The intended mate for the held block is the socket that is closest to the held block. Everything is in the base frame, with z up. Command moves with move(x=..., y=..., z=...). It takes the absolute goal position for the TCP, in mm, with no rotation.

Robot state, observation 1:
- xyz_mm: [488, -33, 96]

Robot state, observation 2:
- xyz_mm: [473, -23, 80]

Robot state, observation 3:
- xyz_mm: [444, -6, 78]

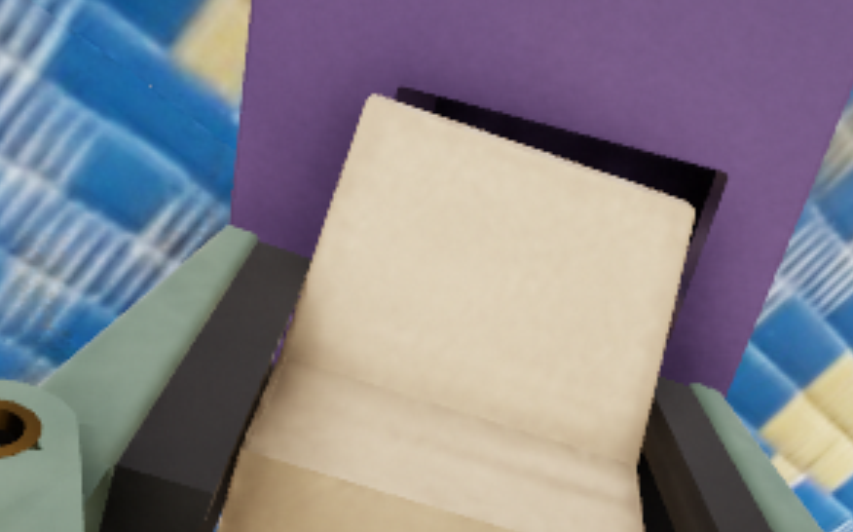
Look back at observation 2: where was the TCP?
[473, -23, 80]
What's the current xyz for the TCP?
[444, -6, 78]
